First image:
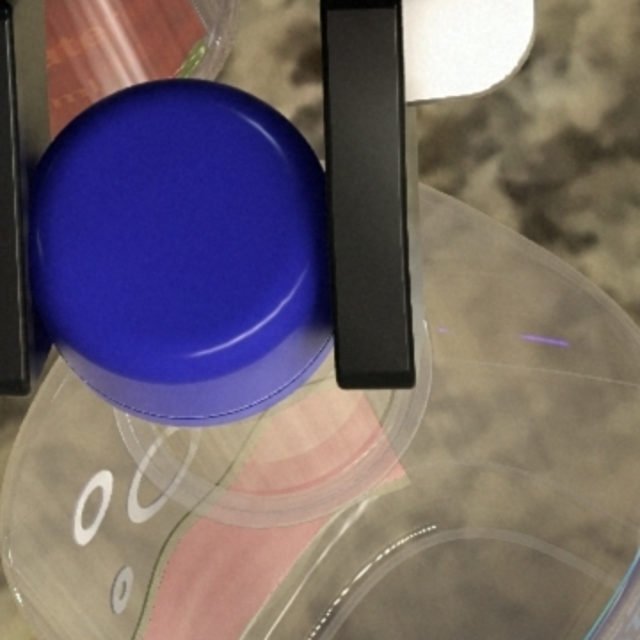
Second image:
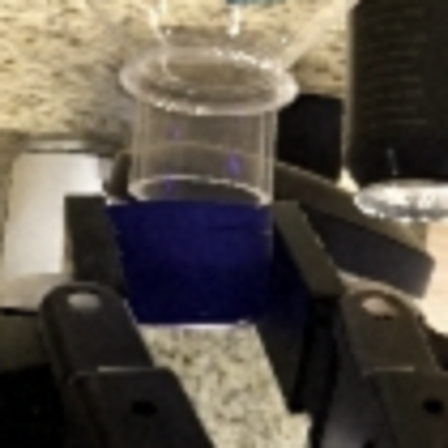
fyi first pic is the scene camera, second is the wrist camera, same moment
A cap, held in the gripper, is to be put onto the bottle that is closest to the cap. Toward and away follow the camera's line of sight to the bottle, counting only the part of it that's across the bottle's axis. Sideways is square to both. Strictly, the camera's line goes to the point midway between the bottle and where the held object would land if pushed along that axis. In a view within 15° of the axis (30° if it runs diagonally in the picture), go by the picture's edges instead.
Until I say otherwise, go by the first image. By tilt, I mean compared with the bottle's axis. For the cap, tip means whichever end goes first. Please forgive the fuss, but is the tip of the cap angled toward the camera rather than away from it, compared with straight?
No
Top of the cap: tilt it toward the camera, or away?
Away
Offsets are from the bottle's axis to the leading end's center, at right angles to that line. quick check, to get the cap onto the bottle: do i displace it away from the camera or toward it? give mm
toward the camera, 3 mm
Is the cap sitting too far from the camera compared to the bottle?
Yes
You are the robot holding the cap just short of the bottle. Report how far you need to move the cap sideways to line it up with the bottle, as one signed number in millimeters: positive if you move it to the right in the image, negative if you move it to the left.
+1 mm
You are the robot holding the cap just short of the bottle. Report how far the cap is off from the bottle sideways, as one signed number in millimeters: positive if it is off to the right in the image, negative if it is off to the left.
-1 mm
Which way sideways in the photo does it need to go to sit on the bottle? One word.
right
